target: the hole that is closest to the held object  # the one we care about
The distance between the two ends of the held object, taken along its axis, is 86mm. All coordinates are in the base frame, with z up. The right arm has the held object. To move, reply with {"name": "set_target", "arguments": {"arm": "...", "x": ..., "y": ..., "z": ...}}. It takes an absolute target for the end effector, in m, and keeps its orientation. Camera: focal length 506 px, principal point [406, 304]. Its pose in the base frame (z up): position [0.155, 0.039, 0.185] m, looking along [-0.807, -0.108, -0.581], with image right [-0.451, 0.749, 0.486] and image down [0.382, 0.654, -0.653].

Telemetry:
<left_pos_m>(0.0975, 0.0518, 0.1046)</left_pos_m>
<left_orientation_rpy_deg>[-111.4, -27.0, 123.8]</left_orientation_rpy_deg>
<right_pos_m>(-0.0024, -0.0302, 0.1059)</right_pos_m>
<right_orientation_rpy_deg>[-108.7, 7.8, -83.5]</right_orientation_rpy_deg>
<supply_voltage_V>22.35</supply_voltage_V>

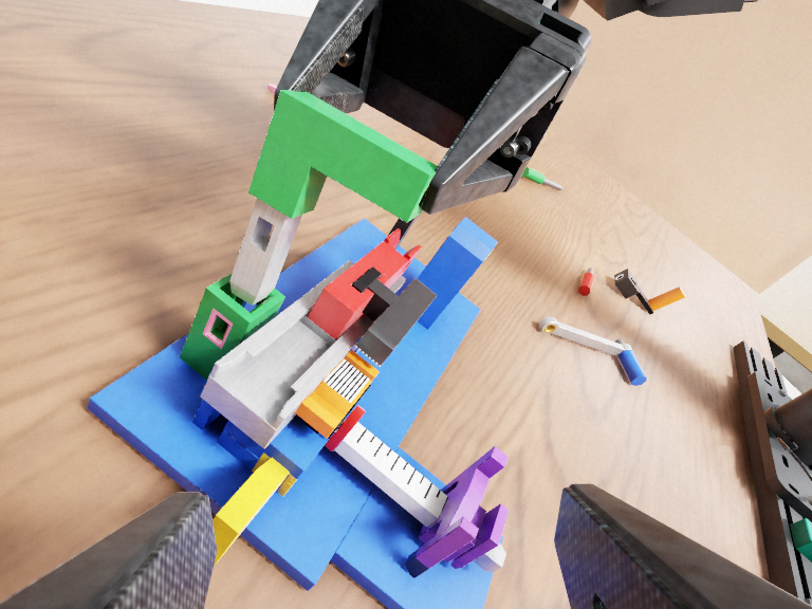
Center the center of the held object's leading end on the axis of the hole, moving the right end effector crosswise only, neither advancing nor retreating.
{"name": "set_target", "arguments": {"arm": "right", "x": -0.0049, "y": -0.0326, "z": 0.1059}}
